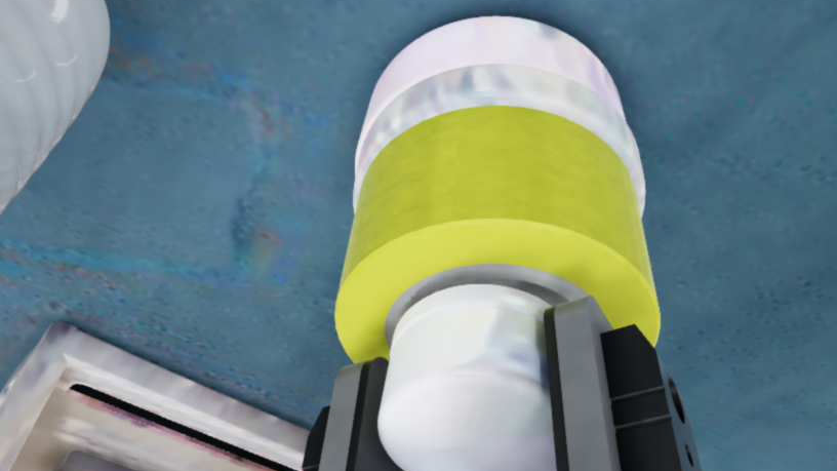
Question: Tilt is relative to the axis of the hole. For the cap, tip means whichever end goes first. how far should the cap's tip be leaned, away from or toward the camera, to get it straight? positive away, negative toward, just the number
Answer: -6°

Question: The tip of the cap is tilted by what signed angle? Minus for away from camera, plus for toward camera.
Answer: -6°

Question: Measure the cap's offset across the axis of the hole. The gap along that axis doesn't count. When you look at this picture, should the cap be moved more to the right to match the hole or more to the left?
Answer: right

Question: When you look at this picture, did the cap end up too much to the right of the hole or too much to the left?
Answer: left

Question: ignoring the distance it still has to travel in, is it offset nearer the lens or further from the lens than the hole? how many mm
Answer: nearer the lens, 4.4 mm

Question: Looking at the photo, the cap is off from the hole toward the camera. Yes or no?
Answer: Yes
